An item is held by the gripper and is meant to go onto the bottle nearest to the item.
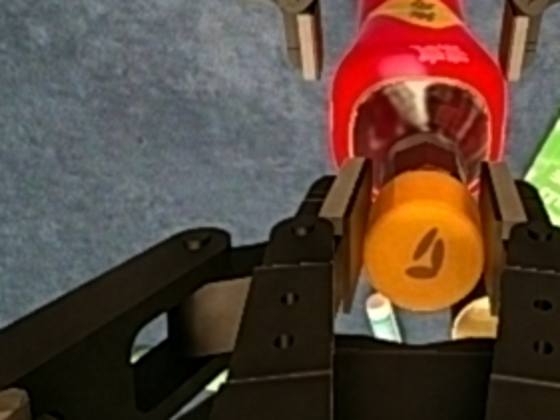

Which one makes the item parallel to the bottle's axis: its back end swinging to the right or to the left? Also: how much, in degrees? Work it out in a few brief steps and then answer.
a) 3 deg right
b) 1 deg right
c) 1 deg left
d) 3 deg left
Leading end at [424, 222]
10 mm back along its center line: [424, 241]
If it were straight, that would be at [426, 244]
The difference has a component of 2.1 px to the left
At about 3.93 px/mm, that's 2.1 / 3.93 = 0.5 mm
Its back end leans asin(0.5 / 10) = 3° that way, so its leading end points to the right
=> a
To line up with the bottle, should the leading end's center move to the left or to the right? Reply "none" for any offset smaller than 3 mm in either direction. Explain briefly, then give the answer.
Leading end at [424, 222], bottle at [426, 204]
Gap along the axis ≈ 4.6 mm
Pushed straight on, it lands at [423, 212]
Its miss has a component of 3.5 px to the left
Scale that way ≈ 3.6 px/mm
Offset = 3.5 / 3.6 = 1.0 mm
=> none
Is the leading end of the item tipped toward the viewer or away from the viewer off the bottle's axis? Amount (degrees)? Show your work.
Leading end at [424, 222]
10 mm back along its center line: [424, 241]
If it were straight, that would be at [426, 244]
The difference has a component of 3.3 px toward the viewer
At about 3.36 px/mm, that's 3.3 / 3.36 = 1.0 mm
Its back end leans asin(1.0 / 10) = 6° that way, so its leading end points away from the viewer
=> 6 deg away
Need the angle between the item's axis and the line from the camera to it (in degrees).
28
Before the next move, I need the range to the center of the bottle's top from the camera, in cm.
16.7 cm
